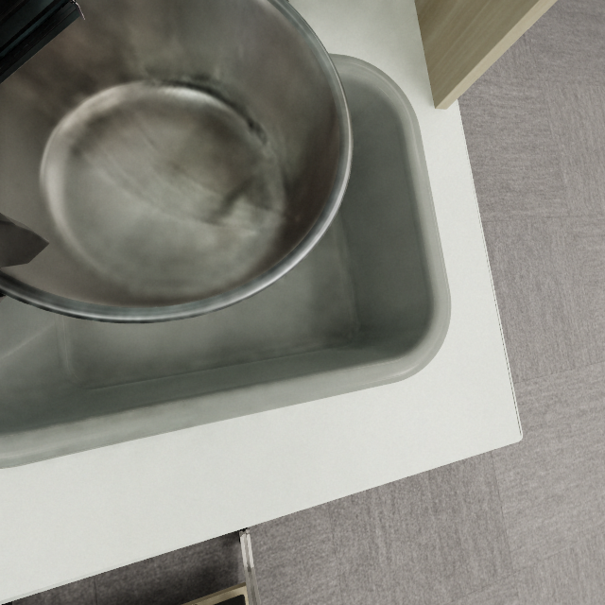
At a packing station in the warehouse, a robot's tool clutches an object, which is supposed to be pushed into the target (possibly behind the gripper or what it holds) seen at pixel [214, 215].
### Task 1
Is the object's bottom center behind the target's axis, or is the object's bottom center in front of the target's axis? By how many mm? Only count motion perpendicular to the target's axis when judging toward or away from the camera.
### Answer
4.8 mm behind
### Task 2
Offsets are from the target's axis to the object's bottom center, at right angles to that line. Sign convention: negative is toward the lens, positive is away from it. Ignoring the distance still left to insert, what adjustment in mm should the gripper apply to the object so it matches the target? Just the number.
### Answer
-4.8
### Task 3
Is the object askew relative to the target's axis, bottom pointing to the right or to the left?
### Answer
Right
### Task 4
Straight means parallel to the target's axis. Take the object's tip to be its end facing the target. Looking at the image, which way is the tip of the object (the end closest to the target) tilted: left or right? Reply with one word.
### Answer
right
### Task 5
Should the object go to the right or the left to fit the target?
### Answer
It should go to the right.
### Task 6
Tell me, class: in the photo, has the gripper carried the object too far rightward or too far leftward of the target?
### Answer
It has carried it too far leftward.
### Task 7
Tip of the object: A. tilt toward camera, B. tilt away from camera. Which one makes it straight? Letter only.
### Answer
B
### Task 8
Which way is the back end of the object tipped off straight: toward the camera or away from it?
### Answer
The back end is tipped away from the camera.
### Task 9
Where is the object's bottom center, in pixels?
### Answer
(175, 194)
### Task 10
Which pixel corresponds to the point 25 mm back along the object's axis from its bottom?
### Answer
(164, 159)
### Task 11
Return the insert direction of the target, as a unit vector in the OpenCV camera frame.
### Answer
[-0.27, 0.11, 0.96]
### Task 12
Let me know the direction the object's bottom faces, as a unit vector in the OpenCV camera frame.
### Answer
[-0.22, 0.17, 0.96]
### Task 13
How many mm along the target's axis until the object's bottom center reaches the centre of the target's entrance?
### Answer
12.1 mm
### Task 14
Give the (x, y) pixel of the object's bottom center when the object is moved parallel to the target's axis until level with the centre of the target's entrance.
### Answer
(178, 206)
